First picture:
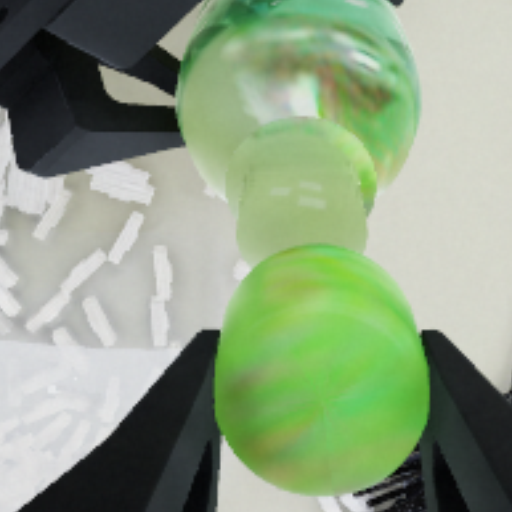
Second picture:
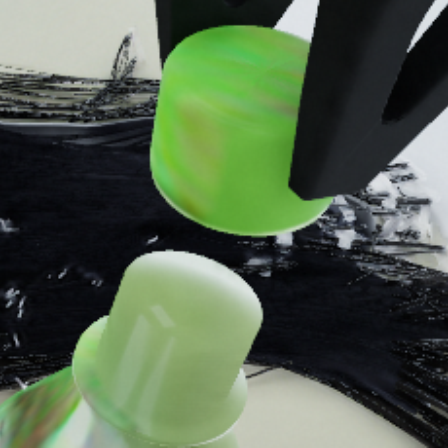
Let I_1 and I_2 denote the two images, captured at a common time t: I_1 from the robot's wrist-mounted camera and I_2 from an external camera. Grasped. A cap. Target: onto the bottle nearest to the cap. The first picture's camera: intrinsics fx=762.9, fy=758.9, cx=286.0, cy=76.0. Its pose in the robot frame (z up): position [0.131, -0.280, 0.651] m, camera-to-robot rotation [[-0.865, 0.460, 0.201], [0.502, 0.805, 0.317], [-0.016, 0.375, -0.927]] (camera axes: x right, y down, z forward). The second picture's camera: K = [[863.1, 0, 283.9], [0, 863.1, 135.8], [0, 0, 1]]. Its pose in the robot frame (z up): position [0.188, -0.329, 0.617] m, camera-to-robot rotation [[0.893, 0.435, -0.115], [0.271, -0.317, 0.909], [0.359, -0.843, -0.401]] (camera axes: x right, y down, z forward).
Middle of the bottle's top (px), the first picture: (302, 235)
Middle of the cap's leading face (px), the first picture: (318, 333)
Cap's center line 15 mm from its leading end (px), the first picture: (320, 382)
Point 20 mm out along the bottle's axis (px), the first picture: (302, 306)
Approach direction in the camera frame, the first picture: [0.02, -0.38, 0.93]
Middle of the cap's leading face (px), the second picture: (244, 172)
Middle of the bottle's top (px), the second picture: (194, 295)
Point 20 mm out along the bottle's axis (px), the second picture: (234, 197)
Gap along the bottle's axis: 23 mm
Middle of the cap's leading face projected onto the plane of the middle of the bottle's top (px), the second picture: (198, 282)
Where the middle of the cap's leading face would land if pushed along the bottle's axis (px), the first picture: (315, 248)
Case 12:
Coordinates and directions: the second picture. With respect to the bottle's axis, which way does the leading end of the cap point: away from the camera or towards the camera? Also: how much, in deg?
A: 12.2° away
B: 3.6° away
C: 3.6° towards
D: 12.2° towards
A
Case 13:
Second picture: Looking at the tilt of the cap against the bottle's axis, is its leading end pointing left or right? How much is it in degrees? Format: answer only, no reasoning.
Right, 9.2°
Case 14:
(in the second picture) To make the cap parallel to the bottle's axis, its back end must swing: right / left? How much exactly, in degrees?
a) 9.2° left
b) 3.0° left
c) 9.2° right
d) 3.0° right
c
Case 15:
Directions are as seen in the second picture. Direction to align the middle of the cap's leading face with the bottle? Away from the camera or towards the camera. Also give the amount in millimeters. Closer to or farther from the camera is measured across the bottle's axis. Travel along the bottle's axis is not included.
Towards, 4 mm
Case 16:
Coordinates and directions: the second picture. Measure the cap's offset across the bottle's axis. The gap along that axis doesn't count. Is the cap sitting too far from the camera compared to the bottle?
Yes
